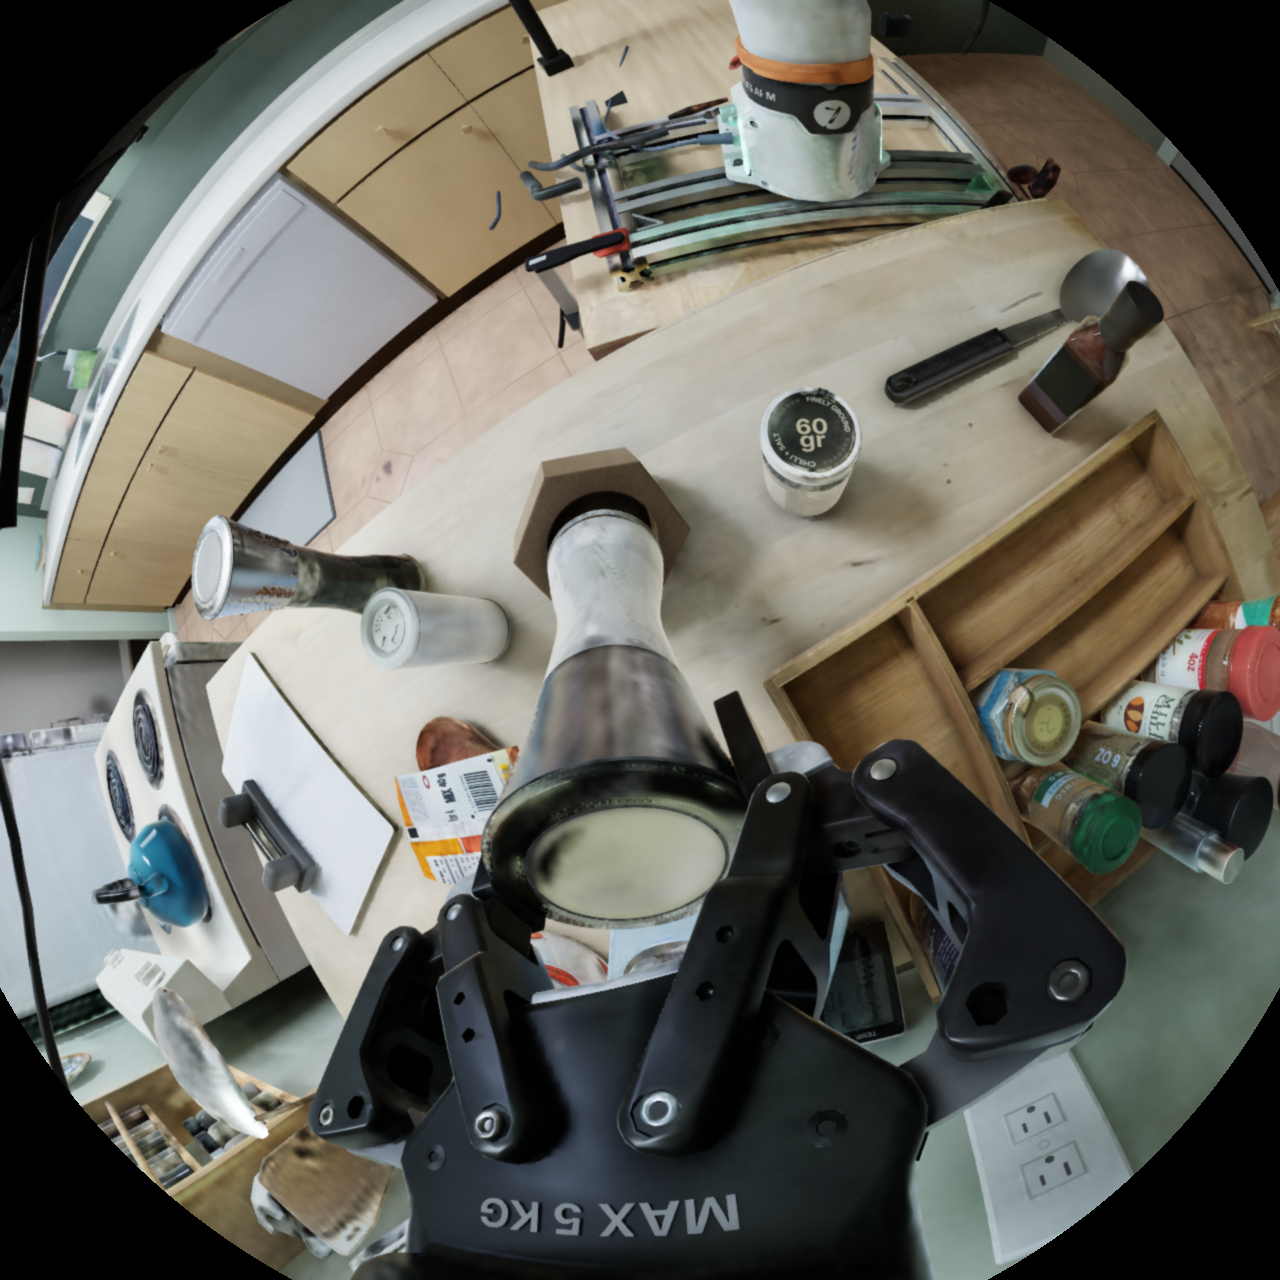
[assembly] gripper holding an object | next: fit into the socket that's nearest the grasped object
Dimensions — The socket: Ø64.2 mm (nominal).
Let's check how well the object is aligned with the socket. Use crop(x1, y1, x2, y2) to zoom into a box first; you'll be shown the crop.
crop(390, 390, 1020, 1020)
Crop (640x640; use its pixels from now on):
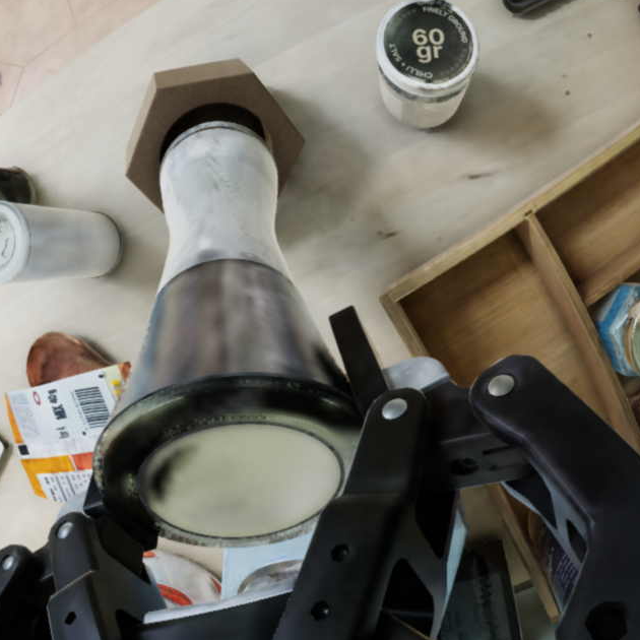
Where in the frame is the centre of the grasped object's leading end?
[218, 178]
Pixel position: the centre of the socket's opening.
[217, 157]
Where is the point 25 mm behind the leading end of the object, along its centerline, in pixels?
[219, 196]
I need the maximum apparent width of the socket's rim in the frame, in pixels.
115
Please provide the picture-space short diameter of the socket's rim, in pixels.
104
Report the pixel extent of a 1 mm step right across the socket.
1.8
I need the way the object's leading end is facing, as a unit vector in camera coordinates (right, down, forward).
[-0.08, -0.48, 0.87]
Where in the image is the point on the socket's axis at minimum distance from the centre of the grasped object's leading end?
[221, 169]
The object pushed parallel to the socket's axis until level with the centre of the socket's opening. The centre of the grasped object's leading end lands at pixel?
[214, 166]
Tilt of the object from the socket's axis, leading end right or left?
right
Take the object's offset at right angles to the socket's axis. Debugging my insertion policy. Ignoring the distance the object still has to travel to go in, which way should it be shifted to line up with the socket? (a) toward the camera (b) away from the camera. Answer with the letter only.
a
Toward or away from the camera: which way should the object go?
Toward the camera
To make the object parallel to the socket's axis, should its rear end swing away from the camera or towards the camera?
away
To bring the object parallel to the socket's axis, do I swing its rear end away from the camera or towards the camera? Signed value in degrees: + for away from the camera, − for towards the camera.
6
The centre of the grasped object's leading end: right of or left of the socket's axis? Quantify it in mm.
3.4 mm left
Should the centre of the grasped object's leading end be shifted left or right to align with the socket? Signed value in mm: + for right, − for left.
3.4
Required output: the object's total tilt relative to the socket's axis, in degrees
9
